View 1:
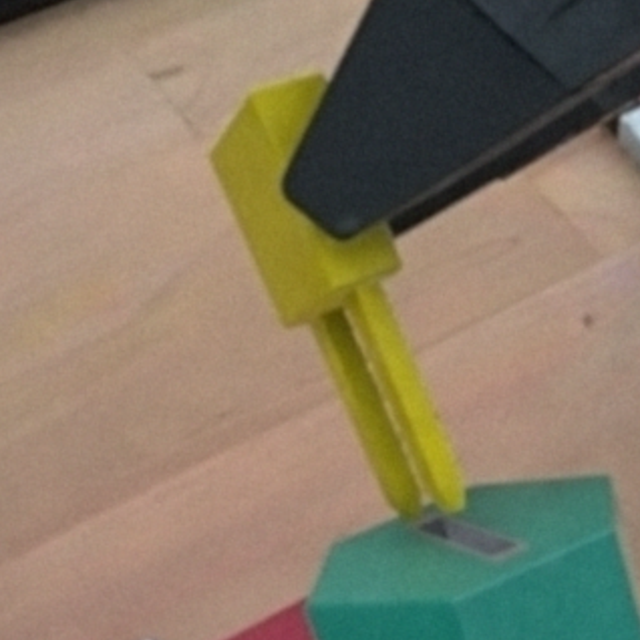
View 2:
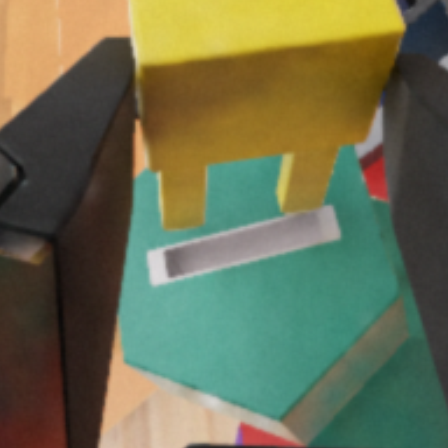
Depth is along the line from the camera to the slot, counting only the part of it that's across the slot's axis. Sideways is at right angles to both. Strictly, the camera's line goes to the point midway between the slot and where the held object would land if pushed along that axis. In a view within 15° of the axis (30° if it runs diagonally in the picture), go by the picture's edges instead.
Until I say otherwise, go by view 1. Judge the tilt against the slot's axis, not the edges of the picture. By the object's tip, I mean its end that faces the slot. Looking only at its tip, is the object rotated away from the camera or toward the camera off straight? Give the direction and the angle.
Toward the camera, 13.0°
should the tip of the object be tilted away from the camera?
yes
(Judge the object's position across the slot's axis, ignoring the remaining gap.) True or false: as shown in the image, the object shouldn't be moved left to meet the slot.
True
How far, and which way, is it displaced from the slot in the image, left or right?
3 mm left
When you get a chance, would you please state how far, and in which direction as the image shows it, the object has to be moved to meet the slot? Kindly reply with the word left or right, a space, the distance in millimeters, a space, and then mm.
right 3 mm
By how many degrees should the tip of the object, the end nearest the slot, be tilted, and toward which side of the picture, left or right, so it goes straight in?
5.2° to the left
